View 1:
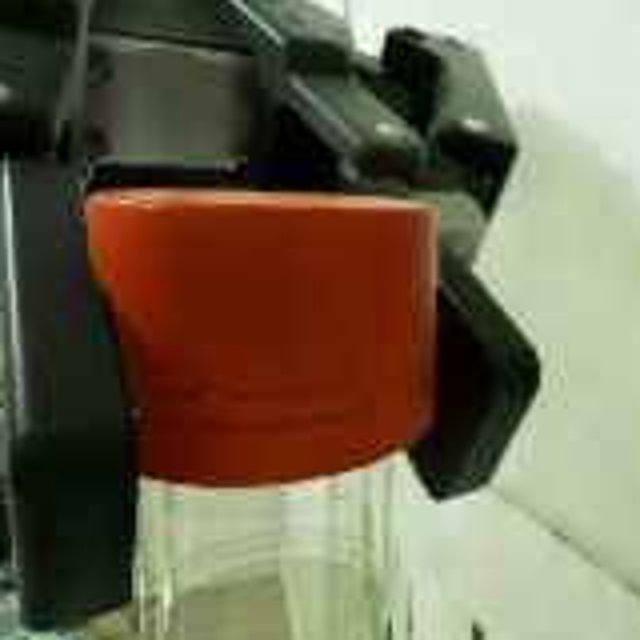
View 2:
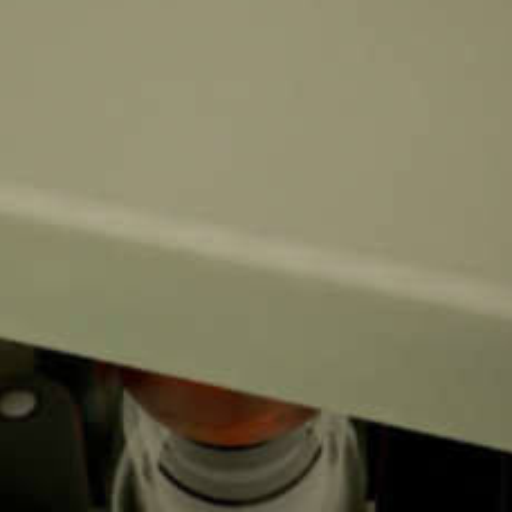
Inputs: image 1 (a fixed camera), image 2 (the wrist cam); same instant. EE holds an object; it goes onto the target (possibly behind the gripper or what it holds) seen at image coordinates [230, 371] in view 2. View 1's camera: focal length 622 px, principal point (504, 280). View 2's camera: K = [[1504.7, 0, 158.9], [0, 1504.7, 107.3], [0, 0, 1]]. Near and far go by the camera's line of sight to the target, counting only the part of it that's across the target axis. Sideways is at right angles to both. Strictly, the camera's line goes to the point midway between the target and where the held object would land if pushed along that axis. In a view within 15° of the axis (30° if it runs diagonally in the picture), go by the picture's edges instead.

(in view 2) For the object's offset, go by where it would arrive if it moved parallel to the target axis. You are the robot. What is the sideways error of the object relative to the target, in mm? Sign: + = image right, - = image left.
+0.7 mm
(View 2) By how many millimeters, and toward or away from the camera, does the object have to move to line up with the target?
4.1 mm toward the camera.
